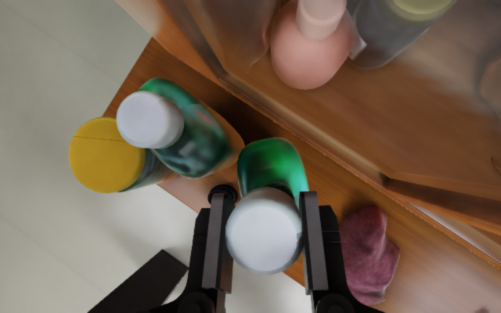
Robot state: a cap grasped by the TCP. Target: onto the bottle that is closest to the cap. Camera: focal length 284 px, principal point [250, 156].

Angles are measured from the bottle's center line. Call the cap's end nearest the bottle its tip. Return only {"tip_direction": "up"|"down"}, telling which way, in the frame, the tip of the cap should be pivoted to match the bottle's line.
{"tip_direction": "down"}
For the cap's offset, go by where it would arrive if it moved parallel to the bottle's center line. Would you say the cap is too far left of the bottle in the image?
Yes
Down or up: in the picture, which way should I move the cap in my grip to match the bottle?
up
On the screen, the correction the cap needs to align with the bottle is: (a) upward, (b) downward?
(a) upward
